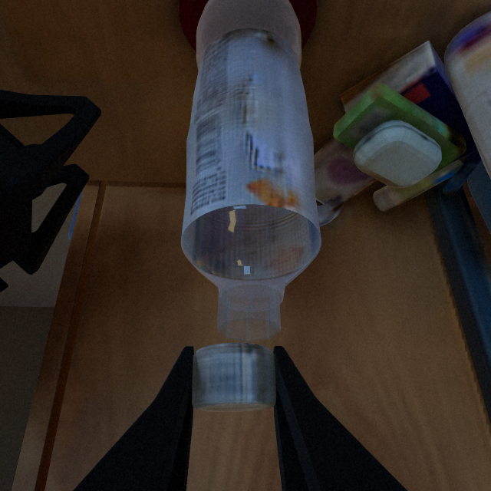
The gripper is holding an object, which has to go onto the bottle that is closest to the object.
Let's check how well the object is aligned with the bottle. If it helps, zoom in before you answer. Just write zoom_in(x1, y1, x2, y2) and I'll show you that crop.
zoom_in(140, 260, 290, 410)
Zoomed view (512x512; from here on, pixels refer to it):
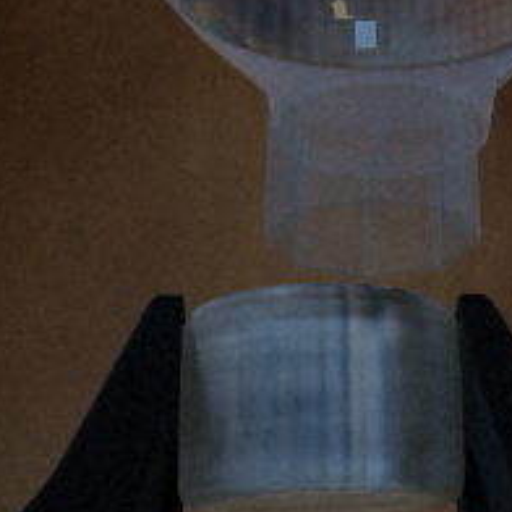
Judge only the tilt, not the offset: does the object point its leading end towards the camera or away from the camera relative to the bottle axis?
towards
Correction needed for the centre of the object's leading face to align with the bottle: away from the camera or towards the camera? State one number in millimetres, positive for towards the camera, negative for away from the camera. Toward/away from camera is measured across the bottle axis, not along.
-4
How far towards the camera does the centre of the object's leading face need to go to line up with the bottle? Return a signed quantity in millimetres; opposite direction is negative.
-4
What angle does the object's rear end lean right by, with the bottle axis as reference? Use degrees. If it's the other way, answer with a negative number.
1
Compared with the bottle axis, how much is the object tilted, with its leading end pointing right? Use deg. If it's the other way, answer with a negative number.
-1
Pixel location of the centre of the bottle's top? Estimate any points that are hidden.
(372, 241)
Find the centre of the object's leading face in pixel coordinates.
(319, 311)
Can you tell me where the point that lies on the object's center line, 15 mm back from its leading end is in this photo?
(321, 461)
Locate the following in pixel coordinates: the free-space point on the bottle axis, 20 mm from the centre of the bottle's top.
(373, 423)
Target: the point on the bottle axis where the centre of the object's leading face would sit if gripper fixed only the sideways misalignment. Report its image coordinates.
(373, 325)
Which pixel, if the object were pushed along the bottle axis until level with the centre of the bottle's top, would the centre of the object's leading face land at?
(320, 225)
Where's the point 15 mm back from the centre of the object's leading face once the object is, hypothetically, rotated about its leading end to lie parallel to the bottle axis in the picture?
(317, 457)
